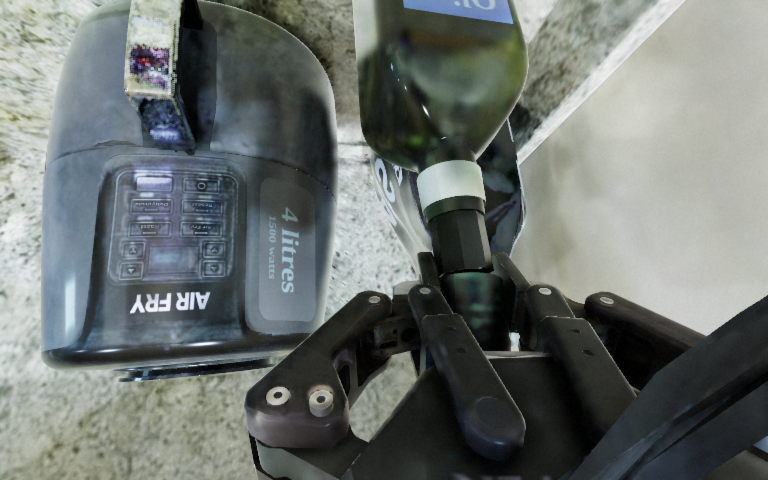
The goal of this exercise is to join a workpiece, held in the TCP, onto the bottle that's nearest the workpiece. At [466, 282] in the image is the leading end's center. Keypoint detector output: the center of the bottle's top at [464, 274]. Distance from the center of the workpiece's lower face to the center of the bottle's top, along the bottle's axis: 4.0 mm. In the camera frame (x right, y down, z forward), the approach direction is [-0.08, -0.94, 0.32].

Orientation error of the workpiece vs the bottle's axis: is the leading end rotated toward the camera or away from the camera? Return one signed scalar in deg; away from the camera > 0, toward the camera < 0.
6.1
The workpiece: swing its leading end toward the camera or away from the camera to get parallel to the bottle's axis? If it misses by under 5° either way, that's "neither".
Toward
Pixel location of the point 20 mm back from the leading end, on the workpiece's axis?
[470, 328]
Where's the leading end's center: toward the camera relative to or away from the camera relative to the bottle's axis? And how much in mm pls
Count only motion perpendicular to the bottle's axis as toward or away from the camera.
Hard to tell from this view: somewhere between 6.0 mm toward and 4.0 mm away. I'd look again from closer, or from another side.
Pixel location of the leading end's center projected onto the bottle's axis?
[466, 283]
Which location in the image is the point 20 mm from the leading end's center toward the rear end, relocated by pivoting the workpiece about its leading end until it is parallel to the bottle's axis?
[474, 328]
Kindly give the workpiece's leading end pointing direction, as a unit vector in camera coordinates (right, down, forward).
[0.01, -0.92, 0.40]
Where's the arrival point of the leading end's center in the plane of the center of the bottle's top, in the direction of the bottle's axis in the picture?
[465, 274]
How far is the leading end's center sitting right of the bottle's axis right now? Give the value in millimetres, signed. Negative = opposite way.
0.3
